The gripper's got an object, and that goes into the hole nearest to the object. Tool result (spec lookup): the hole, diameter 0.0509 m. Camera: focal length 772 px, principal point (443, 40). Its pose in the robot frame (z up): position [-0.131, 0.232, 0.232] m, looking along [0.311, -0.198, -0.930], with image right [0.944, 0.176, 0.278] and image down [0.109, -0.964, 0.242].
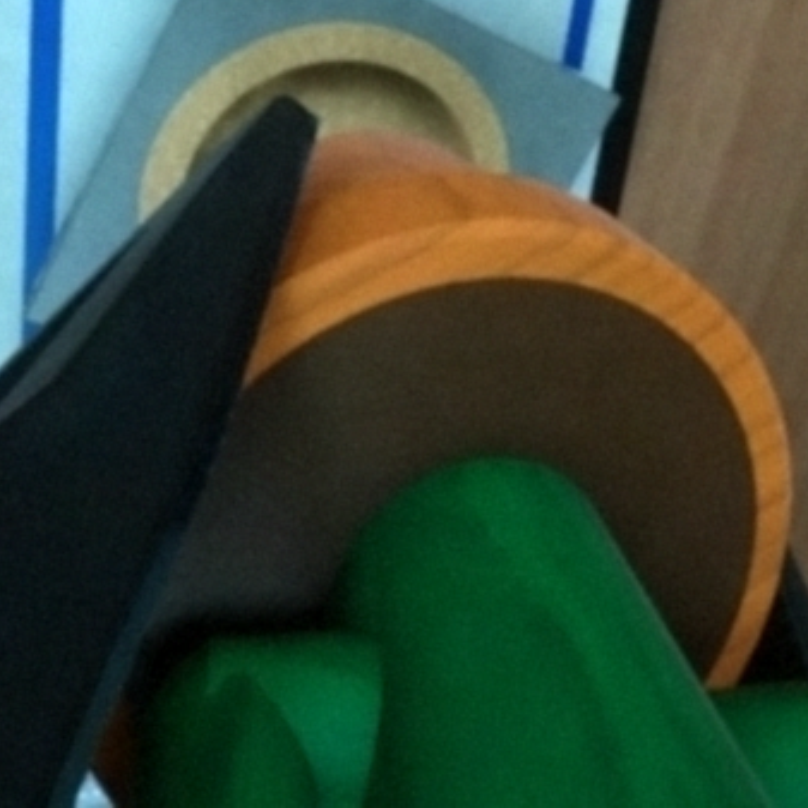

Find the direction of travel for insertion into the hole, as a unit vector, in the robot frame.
[0.00, 0.00, -1.00]

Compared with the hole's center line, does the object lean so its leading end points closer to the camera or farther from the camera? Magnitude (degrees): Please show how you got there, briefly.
If it were straight, the object would be seen about 33° from end-on
It's seen about 26° from end-on
Its back end leans 33 - 26 = 7° closer to the camera, so its leading end points farther from the camera
Final answer: 7 deg farther

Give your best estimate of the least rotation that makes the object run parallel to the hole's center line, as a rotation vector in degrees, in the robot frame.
[6, 3, 0]

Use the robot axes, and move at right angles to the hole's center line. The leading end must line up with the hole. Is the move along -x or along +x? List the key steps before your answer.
Move right ≈ -0.2 mm, along [0.90, 0.43, 0.00]
Move farther from the camera ≈ -1.2 mm, along [0.43, -0.90, 0.00]
x: -0.2 × 0.9 + -1.2 × 0.43 = -0.7 mm
Final answer: -x

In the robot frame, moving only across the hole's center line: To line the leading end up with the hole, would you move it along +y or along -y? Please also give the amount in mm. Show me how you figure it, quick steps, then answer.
Move right ≈ -0.2 mm, along [0.90, 0.43, 0.00]
Move farther from the camera ≈ -1.2 mm, along [0.43, -0.90, 0.00]
y: -0.2 × 0.43 + -1.2 × -0.9 = 1.0 mm
Final answer: 1.0 mm +y

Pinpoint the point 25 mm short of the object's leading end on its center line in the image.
(395, 368)

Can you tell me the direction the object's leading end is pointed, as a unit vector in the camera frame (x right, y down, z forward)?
[-0.25, -0.13, 0.96]

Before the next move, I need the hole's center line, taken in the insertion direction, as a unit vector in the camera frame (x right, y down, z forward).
[-0.28, -0.24, 0.93]

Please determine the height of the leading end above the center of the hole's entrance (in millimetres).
22.4

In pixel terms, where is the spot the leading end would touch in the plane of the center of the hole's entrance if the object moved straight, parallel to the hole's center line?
(339, 207)

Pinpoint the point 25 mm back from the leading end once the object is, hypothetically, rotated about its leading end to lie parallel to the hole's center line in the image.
(402, 389)
